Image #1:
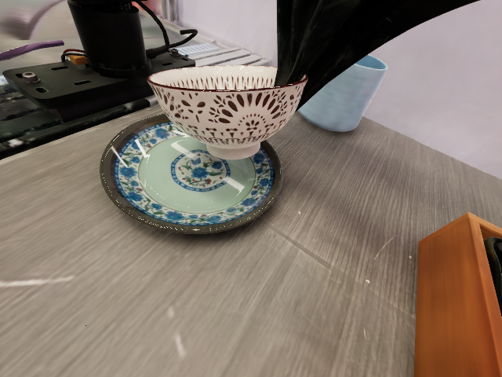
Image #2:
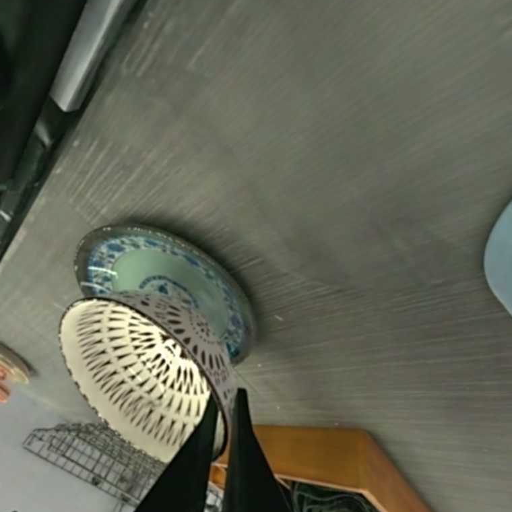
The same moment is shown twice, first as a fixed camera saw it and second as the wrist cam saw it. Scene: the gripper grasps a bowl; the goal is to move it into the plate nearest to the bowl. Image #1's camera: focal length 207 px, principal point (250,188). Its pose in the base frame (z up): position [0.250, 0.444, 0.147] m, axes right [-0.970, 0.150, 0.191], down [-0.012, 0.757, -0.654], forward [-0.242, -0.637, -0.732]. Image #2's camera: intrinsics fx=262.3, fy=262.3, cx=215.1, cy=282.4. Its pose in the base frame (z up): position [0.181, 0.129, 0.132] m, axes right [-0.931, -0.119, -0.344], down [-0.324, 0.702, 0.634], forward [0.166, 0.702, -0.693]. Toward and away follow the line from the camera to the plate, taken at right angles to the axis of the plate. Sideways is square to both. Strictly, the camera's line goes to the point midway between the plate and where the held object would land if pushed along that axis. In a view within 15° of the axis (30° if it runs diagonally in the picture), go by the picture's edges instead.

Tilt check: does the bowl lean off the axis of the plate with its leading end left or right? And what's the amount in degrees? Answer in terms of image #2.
12° right

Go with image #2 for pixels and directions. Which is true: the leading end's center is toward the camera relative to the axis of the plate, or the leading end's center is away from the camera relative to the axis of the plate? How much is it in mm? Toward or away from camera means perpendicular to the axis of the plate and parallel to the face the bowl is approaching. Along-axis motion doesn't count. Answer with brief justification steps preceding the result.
Image #2: leading end at (190,331), plate at (159,313)
Image #1: leading end at (233,148), plate at (200,156)
Let g be the gap along the axis, d the offset away from image #2's camera, and s the offset to the right in image #2
s ≈ 26.7 mm
In image #2 it looks -1.3 mm out along the axis: 0.85 g + 0.53 d - 0.04 s = -1.3
In image #1 it looks 9.2 mm out along the axis: 0.76 g - 0.62 d - 0.19 s = 9.2
Solving: g = 8.0 mm, d = -13.2 mm
=> 13.2 mm toward

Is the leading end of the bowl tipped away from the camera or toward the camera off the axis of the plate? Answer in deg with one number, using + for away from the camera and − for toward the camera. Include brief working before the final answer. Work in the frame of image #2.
If it were straight, the bowl would be seen about 58° from end-on
It's seen about 48° from end-on
Its back end leans 58 - 48 = 10° toward the camera, so its leading end points away from the camera
=> +10

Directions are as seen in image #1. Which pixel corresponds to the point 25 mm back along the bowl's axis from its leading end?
(232,120)

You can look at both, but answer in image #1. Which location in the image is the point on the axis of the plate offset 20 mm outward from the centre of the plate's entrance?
(201,137)

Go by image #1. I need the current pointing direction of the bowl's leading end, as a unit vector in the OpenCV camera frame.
[0.00, 0.80, 0.59]

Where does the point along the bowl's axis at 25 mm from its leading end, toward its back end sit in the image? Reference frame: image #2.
(170,352)

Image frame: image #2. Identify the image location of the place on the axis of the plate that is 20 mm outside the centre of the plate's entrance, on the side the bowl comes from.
(146,333)

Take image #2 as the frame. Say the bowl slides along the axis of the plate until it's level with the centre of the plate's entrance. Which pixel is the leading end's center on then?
(194,323)

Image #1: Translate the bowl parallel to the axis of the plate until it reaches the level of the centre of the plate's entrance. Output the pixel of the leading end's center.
(232,154)
